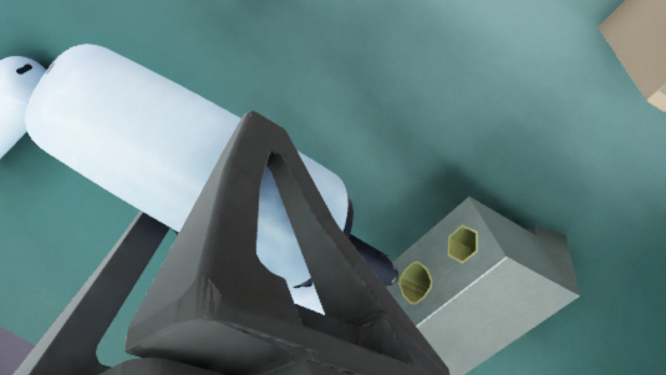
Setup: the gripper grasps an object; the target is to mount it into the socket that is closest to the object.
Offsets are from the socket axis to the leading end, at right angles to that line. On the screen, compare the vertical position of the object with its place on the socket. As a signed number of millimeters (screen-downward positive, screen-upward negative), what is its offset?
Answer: +1.6 mm
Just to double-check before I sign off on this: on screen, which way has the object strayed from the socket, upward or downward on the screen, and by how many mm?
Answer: Downward, 1.6 mm
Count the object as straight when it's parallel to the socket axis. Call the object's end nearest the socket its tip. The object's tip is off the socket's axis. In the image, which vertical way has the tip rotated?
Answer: Down
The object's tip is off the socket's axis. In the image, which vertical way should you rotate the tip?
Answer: Up
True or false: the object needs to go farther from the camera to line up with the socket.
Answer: True
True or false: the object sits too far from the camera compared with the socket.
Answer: False
